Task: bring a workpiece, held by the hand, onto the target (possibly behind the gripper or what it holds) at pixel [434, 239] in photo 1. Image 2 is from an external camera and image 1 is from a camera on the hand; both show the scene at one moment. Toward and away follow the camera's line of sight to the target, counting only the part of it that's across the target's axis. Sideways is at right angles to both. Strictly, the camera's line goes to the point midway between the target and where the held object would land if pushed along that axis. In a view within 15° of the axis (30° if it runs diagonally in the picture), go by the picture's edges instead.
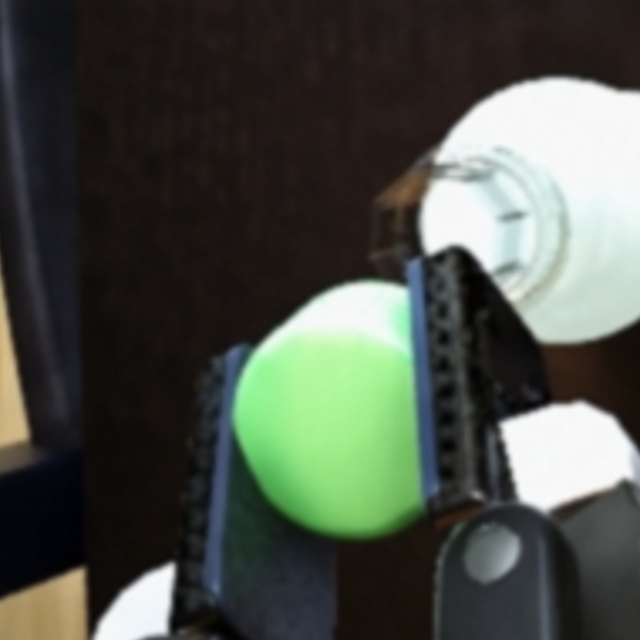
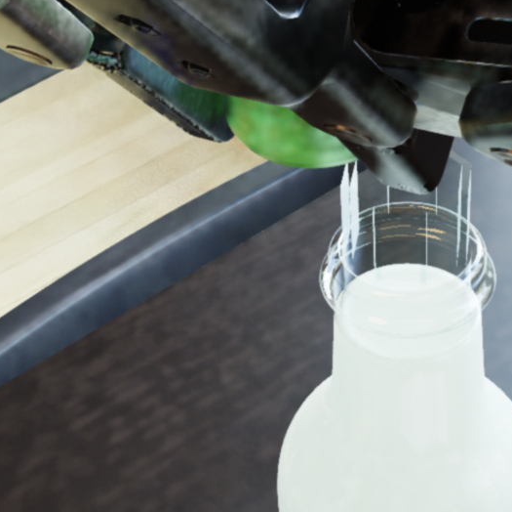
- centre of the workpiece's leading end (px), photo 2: (318, 105)
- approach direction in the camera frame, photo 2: [0.08, 0.80, 0.60]
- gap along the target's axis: 0.0195 m
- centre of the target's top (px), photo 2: (405, 175)
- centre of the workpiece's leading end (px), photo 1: (379, 382)
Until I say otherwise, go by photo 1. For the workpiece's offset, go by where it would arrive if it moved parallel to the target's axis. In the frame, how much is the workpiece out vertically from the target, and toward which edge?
14.6 mm, toward the bottom edge
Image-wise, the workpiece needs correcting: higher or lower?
Higher
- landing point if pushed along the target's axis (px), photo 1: (432, 356)
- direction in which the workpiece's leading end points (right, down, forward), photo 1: [0.29, -0.09, 0.95]
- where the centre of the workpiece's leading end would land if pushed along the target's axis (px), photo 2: (325, 219)
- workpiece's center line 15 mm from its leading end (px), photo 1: (345, 423)
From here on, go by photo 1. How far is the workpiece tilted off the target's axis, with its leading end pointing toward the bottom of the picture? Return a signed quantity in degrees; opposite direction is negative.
-8
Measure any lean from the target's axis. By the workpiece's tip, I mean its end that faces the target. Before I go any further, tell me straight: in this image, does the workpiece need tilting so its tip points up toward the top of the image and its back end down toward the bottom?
No
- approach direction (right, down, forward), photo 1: [0.40, 0.02, 0.92]
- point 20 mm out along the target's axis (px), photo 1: (381, 252)
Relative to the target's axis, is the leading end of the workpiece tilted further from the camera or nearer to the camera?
further
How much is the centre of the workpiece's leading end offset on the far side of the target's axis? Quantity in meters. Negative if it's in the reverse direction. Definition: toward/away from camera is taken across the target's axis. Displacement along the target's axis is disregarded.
0.0062
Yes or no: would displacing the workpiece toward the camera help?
Yes
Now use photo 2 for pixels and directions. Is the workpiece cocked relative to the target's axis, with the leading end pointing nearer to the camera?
no
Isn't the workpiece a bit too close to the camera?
Yes
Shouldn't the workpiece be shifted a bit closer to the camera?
No
